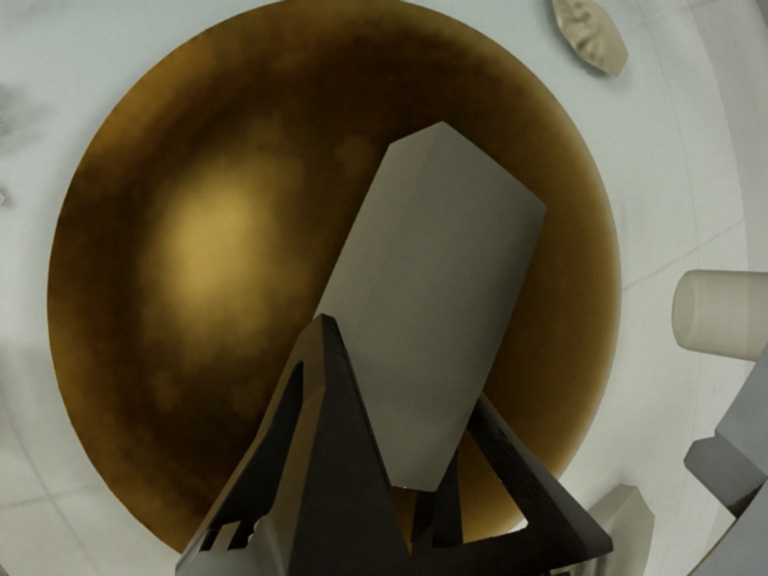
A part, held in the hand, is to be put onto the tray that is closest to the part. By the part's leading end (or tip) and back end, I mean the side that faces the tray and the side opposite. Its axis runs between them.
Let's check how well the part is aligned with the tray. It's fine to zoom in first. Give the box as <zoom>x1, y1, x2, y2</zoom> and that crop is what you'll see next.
<zoom>160, 40, 620, 500</zoom>
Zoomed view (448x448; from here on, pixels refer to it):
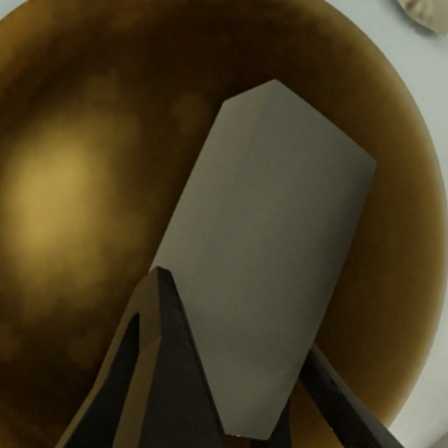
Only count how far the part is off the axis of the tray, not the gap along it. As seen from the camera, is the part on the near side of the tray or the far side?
near
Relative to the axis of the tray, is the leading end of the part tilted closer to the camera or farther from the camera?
closer
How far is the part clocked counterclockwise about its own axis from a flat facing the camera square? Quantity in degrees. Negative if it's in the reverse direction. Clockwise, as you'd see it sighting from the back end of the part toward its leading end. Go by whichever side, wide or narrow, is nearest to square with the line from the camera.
-11
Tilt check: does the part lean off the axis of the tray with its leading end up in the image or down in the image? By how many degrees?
0°
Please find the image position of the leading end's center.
(225, 257)
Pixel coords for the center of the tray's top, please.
(219, 269)
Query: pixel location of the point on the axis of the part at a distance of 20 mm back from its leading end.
(257, 264)
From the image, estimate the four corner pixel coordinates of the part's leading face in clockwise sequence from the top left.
(226, 94), (321, 167), (224, 404), (101, 372)
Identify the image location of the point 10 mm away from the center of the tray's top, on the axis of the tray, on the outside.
(230, 273)
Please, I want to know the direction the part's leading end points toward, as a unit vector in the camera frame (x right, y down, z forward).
[-0.49, -0.08, 0.87]
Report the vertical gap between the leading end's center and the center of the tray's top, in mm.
5.7
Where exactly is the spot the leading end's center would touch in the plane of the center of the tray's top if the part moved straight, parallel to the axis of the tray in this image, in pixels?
(219, 255)
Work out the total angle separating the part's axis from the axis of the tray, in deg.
6
